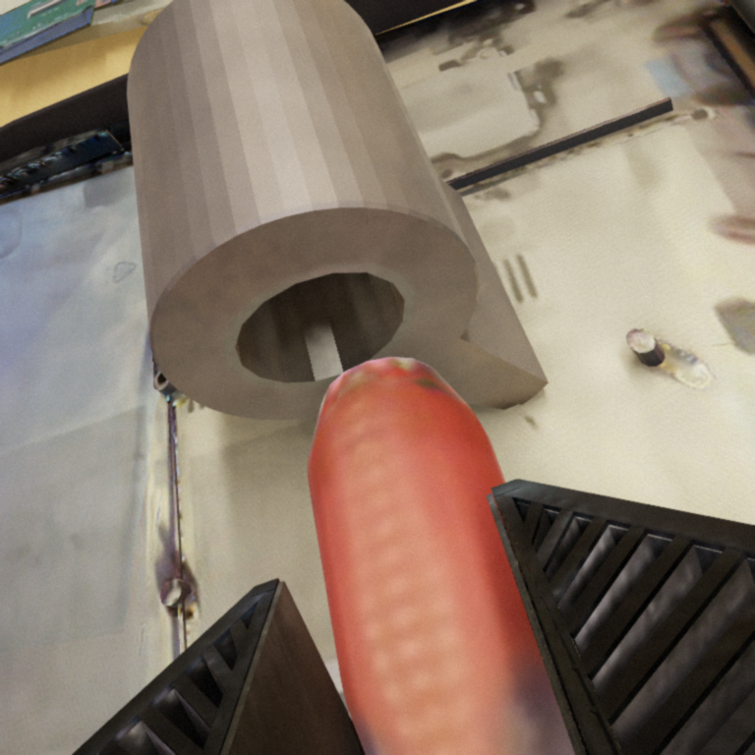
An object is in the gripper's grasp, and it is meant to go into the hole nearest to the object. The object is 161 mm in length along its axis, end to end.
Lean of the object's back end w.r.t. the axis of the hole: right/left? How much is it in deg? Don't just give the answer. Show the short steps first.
Leading end at (373,384)
30 mm back along its center line: (433,603)
If it were straight, that would be at (440,606)
The difference has a component of 5.7 px left
At about 9.19 px/mm, that's 5.7 / 9.19 = 0.6 mm
Its back end leans asin(0.6 / 30) = 1° that way, so its leading end points right
So: 1° left
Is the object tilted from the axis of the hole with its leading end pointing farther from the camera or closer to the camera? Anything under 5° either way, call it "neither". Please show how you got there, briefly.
If it were straight, the object would be seen about 58° from end-on
It's seen about 55° from end-on
Its back end leans 58 - 55 = 3° closer to the camera, so its leading end points farther from the camera
So: neither
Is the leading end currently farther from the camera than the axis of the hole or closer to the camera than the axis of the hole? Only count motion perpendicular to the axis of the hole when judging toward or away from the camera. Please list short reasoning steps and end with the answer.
Leading end at (373,384), hole at (323,332)
Gap along the axis ≈ 11.0 mm
Pushed straight in, it lands at (354,321)
Its miss has a component of 2.7 px closer to the camera
Scale that way ≈ 4.25 px/mm
Offset = 2.7 / 4.25 = 0.6 mm
So: closer
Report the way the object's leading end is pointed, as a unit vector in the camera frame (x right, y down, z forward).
[-0.22, -0.78, 0.58]
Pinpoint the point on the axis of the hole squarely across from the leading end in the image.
(340,396)
